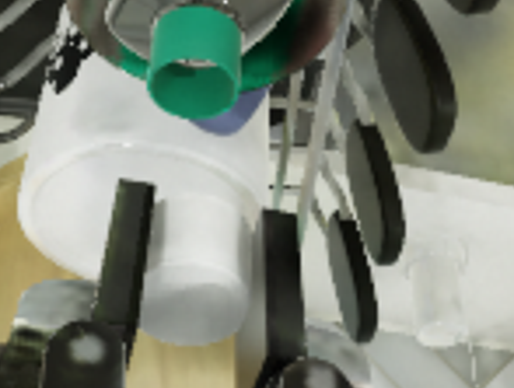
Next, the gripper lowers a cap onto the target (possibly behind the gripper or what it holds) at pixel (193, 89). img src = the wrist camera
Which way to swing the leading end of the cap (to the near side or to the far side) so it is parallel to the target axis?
Near side

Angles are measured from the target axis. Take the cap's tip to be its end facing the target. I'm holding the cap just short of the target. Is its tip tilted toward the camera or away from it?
Away from the camera.

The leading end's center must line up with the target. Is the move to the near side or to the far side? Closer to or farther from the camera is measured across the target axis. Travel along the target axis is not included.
Near side
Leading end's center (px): (192, 236)
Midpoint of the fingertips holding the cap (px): (194, 238)
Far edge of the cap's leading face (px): (188, 277)
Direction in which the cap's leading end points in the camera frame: [-0.01, -0.63, 0.78]
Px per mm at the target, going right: 4.6
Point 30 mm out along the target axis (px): (182, 199)
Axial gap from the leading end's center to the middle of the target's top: 35 mm
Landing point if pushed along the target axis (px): (203, 108)
